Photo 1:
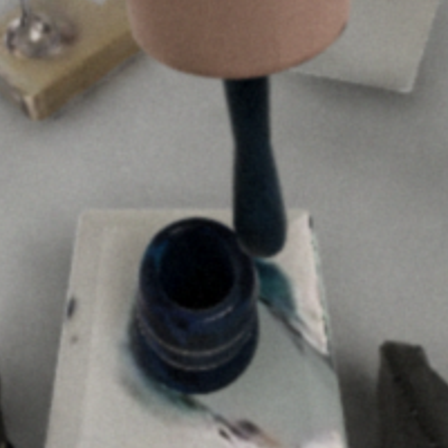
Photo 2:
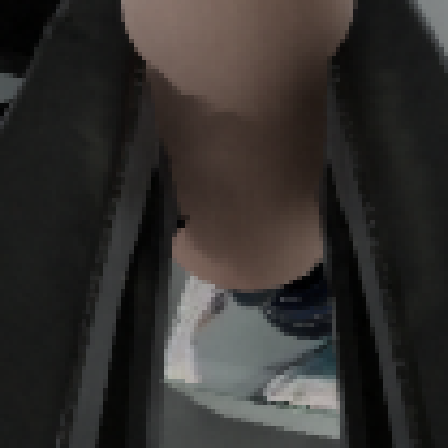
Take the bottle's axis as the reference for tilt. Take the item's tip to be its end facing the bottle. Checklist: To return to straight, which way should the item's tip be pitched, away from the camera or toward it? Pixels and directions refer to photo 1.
The tip should be pitched 9° away from the camera.

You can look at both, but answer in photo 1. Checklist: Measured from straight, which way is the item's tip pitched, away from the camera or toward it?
The tip is pitched 9° toward the camera.

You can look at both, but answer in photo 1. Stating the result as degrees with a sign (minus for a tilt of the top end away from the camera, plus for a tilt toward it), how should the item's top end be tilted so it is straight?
+9°

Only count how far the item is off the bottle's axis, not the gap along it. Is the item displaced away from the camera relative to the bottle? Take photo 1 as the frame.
No

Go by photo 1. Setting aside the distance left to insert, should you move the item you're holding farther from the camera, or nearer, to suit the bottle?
Farther

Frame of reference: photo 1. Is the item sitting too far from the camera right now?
No

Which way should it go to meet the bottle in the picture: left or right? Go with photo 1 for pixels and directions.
Left

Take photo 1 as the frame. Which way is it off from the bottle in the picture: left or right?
Right

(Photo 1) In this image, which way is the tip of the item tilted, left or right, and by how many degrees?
Right, 8 degrees
